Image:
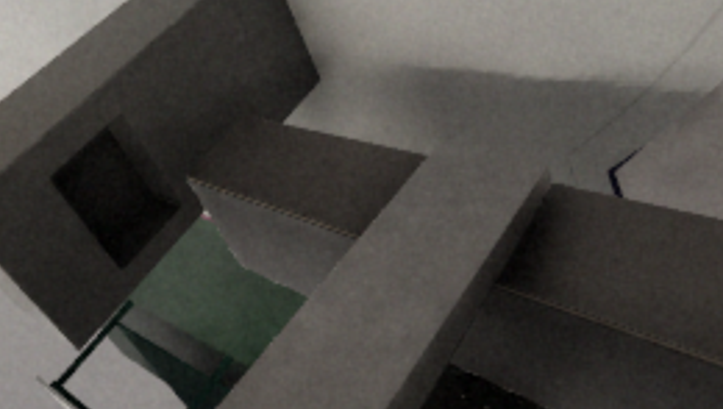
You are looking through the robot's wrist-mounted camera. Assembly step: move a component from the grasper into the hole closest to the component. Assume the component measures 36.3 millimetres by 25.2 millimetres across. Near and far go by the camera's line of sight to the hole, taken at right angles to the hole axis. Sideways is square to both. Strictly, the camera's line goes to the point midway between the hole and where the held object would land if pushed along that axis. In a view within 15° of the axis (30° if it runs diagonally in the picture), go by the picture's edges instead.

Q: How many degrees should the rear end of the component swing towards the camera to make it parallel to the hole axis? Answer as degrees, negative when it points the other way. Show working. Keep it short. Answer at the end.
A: If it were straight, the component would be seen about 46° from end-on
It's seen about 44° from end-on
Its rear end leans 46 - 44 = 2° towards the camera, so its leading end points away from the camera
So: -2
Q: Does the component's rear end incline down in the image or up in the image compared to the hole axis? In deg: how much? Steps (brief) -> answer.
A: Leading end at (242, 191)
50 mm back along its center line: (390, 242)
If it were straight, that would be at (394, 237)
The difference has a component of 5.5 px down in the image
At about 4.5 px/mm, that's 5.5 / 4.5 = 1.2 mm
Its rear end leans asin(1.2 / 50) = 1° that way, so its leading end points up in the image
So: 1° down
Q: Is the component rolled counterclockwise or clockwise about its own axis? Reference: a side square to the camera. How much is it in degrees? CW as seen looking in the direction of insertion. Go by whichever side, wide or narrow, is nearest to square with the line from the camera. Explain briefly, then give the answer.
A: Across its leading end, its midline runs from (212, 223) to (270, 161)
Square to the camera, that would run from (227, 235) to (257, 148)
So it's rolled about 32° clockwise
So: 32° clockwise
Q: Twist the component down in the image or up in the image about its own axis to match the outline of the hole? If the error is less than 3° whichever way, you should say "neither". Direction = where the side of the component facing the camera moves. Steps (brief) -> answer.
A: Across its leading end, its midline runs from (212, 223) to (270, 161)
Matched to the hole, that would run from (212, 224) to (270, 160)
So it's rolled about 1° up in the image
So: neither
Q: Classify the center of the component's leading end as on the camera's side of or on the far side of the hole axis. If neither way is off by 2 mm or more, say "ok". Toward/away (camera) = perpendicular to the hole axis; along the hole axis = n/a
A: far side
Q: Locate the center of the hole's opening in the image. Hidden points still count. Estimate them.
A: (121, 193)
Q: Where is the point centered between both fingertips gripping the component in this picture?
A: (511, 253)
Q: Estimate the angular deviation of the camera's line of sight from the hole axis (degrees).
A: 36
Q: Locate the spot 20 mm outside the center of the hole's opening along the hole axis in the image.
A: (165, 209)
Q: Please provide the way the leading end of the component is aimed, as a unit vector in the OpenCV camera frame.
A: [-0.70, -0.13, 0.71]
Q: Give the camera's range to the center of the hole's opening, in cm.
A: 18.7 cm
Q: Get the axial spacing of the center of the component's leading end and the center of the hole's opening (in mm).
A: 22.5
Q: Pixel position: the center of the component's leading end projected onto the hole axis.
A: (171, 212)
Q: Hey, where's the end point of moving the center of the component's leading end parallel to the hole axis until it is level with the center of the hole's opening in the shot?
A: (191, 175)
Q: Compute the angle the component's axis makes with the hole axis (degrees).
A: 2
